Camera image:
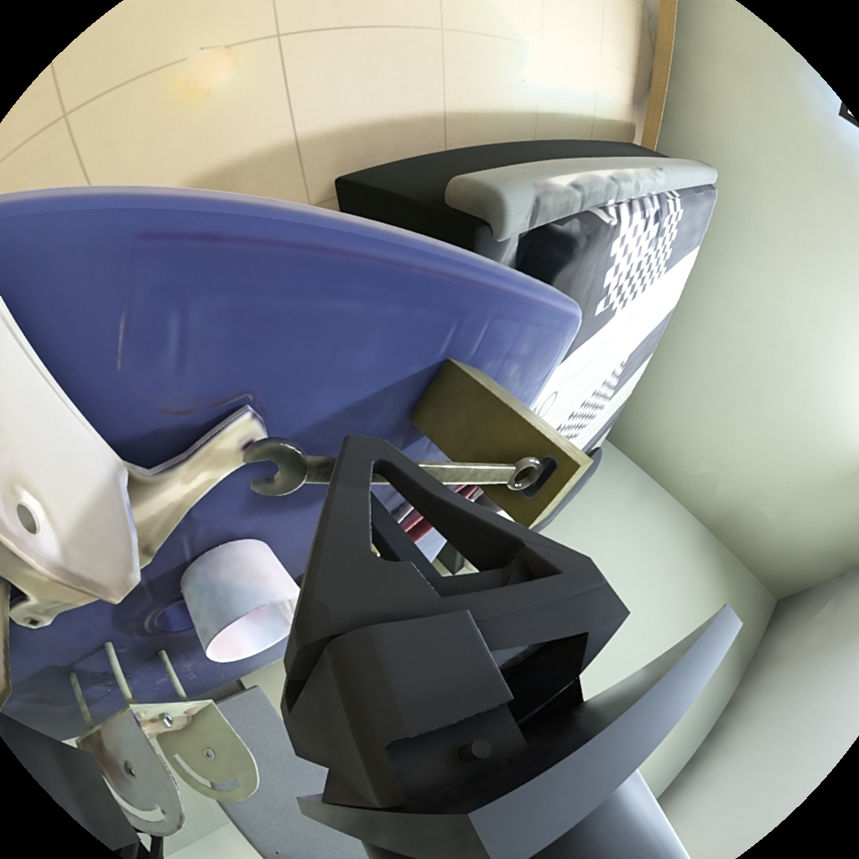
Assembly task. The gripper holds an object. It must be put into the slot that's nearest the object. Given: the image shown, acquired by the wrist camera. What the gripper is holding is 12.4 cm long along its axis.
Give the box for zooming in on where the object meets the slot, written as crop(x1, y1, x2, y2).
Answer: crop(410, 380, 620, 590)
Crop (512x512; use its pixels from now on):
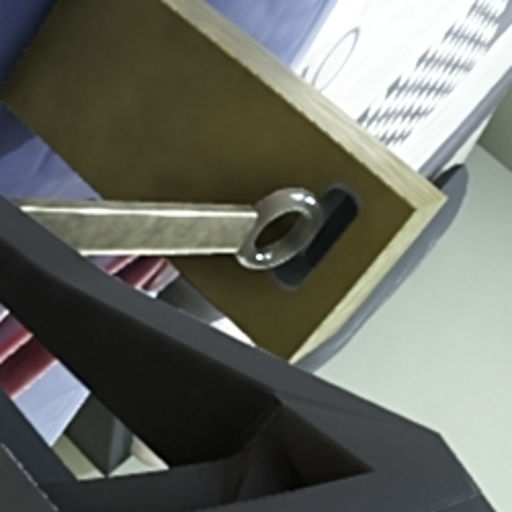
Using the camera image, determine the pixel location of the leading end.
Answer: (311, 229)
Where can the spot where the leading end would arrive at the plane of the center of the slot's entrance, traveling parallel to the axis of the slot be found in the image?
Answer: (313, 228)
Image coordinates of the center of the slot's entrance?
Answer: (313, 237)
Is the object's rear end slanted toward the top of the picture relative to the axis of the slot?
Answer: Yes
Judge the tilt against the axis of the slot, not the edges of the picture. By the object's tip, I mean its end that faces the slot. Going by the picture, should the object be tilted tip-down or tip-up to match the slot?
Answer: tip-up
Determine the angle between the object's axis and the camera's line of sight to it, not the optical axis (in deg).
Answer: 44 degrees
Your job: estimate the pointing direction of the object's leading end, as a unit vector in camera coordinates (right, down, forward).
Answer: [0.87, 0.07, 0.48]
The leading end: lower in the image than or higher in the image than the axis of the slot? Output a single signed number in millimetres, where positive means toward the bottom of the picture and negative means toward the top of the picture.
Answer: -1.6
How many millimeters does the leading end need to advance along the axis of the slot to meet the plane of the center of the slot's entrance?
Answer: 1.1 mm
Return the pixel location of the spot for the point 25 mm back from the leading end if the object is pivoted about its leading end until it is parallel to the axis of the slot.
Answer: (268, 241)
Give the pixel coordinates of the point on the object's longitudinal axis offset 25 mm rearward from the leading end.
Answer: (210, 229)
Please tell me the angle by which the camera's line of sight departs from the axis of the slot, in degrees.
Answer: 17 degrees
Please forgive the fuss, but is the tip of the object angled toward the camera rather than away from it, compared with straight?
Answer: Yes
